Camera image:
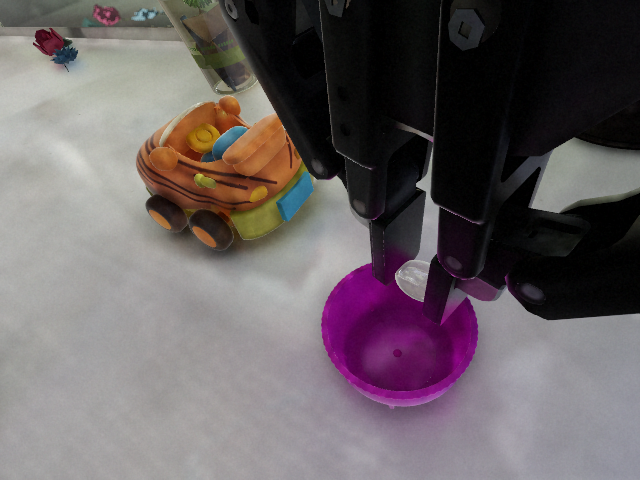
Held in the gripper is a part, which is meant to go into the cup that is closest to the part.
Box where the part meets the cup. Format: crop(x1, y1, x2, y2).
crop(210, 110, 580, 480)
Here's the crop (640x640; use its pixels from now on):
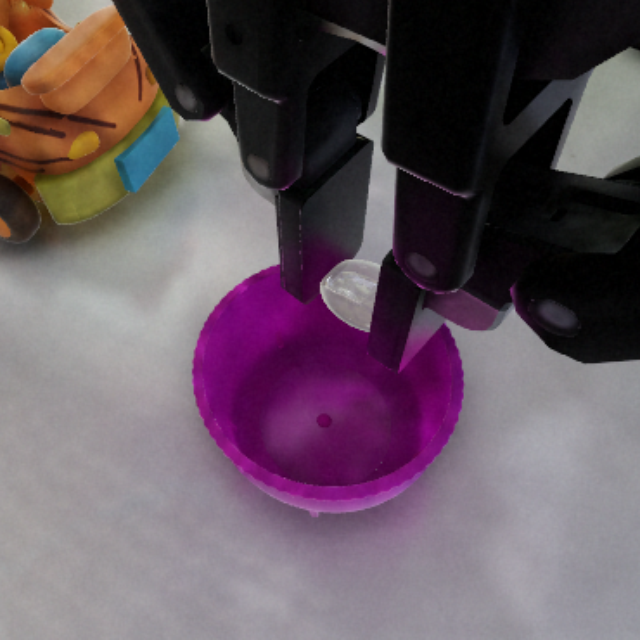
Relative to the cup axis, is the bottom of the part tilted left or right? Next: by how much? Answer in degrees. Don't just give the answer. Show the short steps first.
Bottom at (363, 303)
10 mm back along its center line: (377, 270)
If it were straight, that would be at (365, 277)
The difference has a component of 13.3 px right
At about 4.82 px/mm, that's 13.3 / 4.82 = 2.8 mm
Its back end leans asin(2.8 / 10) = 16° that way, so its bottom points left
Answer: Left, 16°
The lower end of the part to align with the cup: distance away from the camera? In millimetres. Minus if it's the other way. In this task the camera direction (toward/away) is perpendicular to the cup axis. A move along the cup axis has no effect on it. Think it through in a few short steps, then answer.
Bottom at (363, 303), cup at (321, 360)
Gap along the axis ≈ 5.0 mm
Pushed straight in, it lands at (363, 315)
Its miss has a component of 46.7 px away from the camera
Scale that way ≈ 3.82 px/mm
Offset = 46.7 / 3.82 = 12.2 mm
Answer: -12.2
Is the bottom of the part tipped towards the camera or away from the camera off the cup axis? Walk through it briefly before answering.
Bottom at (363, 303)
10 mm back along its center line: (377, 270)
If it were straight, that would be at (365, 277)
The difference has a component of 9.5 px away from the camera
At about 3.74 px/mm, that's 9.5 / 3.74 = 2.5 mm
Its back end leans asin(2.5 / 10) = 14° that way, so its bottom points towards the camera
Answer: Towards
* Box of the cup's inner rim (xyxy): [201, 263, 451, 485]
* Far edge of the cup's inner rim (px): (323, 263)
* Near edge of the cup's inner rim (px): (318, 485)
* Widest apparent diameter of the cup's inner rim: 251 px
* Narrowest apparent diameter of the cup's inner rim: 221 px
